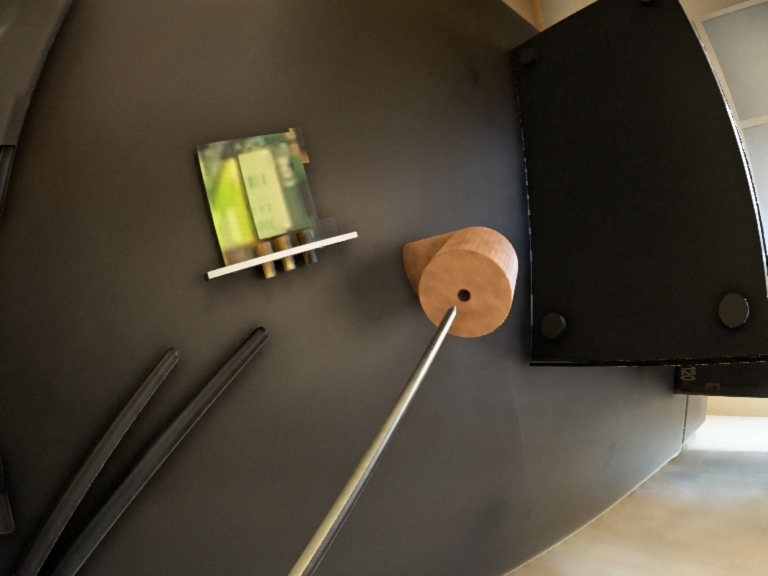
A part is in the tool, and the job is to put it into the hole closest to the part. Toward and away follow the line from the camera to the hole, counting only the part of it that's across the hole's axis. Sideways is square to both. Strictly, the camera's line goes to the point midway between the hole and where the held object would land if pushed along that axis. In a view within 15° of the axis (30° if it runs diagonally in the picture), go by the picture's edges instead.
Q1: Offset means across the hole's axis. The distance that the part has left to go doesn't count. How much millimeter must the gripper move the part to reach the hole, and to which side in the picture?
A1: 1.6 mm to the right
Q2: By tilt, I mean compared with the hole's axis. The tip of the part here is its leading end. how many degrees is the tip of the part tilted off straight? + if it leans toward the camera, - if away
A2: +3°
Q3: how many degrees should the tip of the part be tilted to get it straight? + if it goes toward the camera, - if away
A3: -3°
